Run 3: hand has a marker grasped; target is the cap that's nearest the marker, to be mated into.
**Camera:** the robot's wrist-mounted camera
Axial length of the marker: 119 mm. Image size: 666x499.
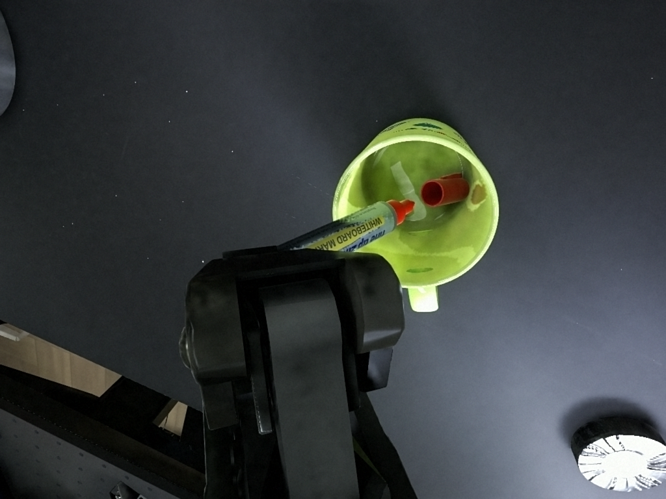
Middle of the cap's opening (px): (431, 193)
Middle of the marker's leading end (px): (414, 202)
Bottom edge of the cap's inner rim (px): (433, 205)
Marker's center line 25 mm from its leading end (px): (386, 215)
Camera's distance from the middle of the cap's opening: 25.3 cm
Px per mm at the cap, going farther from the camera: 1.3
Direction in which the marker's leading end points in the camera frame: [0.72, -0.36, 0.59]
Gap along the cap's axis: 30.5 mm
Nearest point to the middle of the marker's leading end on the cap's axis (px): (402, 197)
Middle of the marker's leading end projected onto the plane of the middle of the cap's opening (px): (442, 197)
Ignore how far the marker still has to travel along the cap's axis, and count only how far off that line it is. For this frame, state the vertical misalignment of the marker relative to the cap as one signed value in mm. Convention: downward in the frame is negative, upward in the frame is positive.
-3.9 mm
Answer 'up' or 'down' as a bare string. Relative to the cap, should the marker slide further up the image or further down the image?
up
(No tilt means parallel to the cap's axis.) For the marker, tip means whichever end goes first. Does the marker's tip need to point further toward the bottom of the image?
Yes
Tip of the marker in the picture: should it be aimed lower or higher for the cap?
lower
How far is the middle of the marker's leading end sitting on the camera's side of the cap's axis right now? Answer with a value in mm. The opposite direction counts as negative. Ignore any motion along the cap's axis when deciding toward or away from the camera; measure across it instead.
7.5
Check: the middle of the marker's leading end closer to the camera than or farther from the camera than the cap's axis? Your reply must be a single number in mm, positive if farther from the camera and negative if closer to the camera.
-7.5
